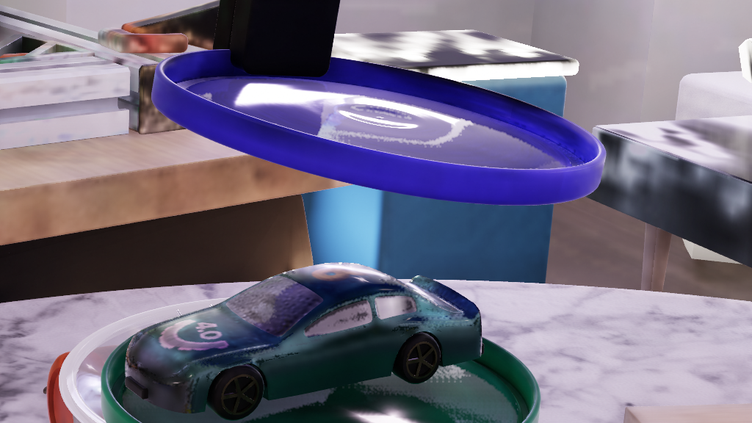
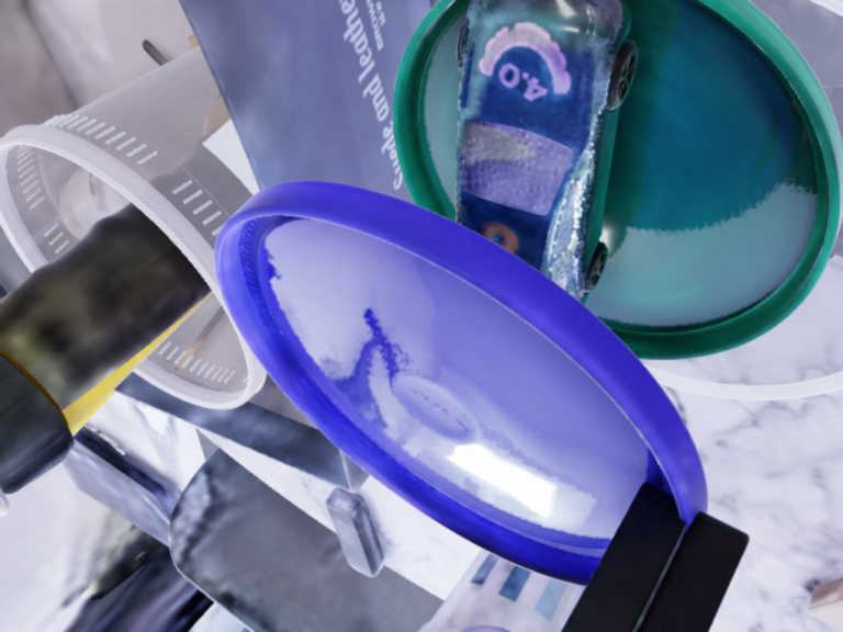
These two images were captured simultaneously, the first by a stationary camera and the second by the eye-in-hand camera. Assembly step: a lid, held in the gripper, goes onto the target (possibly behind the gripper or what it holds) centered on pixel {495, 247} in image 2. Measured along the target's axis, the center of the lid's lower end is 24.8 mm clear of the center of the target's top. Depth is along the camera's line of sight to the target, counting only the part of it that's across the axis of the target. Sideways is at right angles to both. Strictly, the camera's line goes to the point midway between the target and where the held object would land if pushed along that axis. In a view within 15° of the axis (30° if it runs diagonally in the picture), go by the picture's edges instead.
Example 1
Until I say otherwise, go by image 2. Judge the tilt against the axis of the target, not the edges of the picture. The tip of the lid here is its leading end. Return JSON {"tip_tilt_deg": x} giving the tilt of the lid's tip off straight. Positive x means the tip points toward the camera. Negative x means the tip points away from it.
{"tip_tilt_deg": 7}
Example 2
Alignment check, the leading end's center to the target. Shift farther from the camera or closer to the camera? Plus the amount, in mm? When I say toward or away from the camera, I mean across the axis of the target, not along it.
Closer, 6.2 mm
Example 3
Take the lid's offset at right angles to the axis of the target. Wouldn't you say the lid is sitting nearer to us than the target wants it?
No
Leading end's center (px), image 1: [375, 138]
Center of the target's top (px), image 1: [342, 273]
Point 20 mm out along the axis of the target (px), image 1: [349, 172]
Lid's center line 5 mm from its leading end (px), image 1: [380, 113]
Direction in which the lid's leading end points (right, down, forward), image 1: [-0.19, 0.95, 0.26]
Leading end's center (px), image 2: [448, 388]
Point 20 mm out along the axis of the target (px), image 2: [436, 321]
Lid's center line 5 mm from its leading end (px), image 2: [432, 410]
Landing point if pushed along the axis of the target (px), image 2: [517, 293]
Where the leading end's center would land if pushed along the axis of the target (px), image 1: [367, 260]
